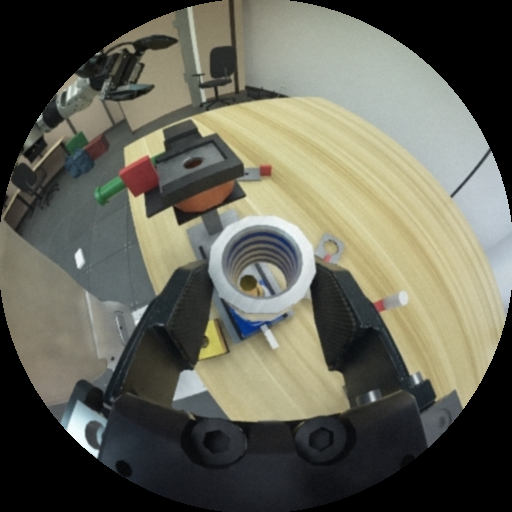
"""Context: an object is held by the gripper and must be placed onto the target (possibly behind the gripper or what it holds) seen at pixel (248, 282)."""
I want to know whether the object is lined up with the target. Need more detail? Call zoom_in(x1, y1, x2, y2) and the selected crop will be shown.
zoom_in(200, 240, 310, 350)
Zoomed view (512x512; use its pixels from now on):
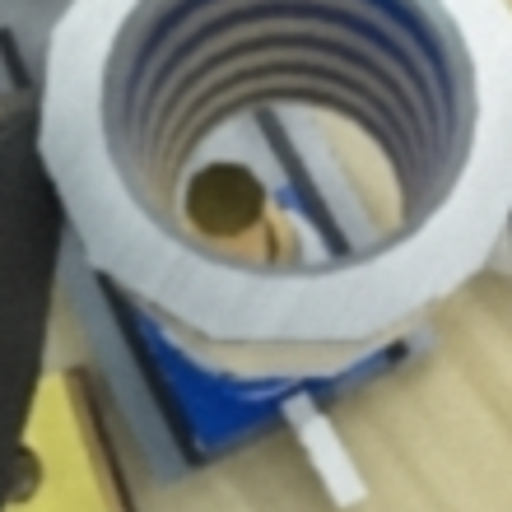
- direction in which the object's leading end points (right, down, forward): [0.03, 0.41, 0.91]

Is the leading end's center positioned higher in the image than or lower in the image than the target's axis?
lower

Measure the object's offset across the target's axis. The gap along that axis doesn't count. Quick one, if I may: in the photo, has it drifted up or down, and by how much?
Down, 3 mm
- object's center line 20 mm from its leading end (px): (288, 169)

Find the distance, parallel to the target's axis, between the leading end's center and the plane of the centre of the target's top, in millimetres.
Can't tell exactly at this size: probably 0 to 13 mm. A closer look would help.

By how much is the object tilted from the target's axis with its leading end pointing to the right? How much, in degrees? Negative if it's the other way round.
1
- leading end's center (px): (288, 212)
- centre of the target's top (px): (224, 199)
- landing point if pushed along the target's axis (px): (287, 217)
